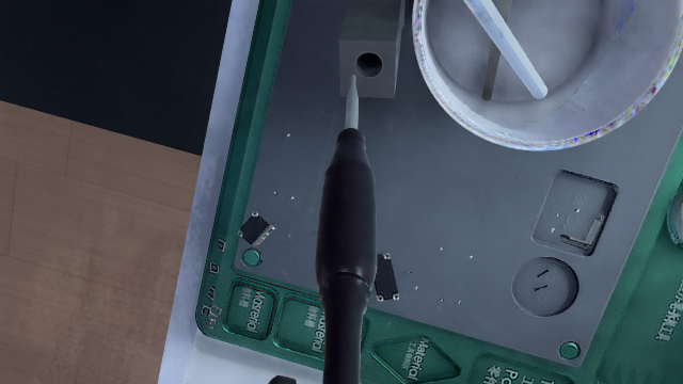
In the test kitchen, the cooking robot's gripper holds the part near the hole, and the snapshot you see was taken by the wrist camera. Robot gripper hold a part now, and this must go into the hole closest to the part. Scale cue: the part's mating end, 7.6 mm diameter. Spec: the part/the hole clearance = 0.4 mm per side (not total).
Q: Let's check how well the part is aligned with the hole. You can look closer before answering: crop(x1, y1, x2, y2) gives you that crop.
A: crop(320, 10, 430, 120)
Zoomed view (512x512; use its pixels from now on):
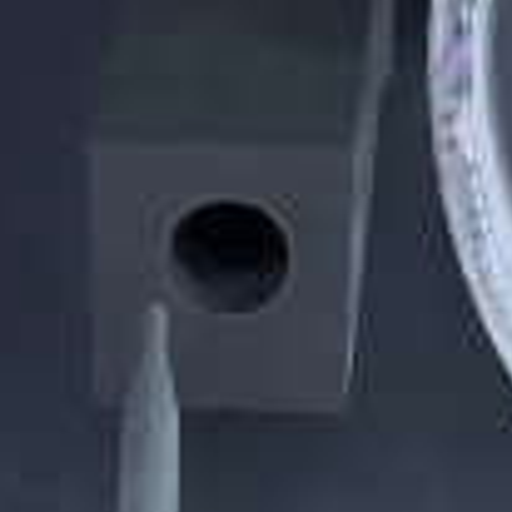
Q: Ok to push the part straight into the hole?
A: No. Tilt the part's rear end 5 degrees left, pivoting on its leading end. Move the part 4 mm right and 1 mm away from the camera. Then slide it straight in.
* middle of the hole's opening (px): (228, 258)
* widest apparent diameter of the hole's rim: 125 px
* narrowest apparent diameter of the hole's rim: 114 px
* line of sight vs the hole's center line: 26 degrees
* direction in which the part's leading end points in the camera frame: [0.03, -0.62, 0.78]
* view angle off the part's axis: 28 degrees
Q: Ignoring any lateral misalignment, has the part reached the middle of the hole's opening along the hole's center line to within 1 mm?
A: no
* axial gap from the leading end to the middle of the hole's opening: 11 mm
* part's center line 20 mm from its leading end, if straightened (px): (120, 456)
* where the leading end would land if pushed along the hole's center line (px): (172, 230)
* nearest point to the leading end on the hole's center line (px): (213, 333)
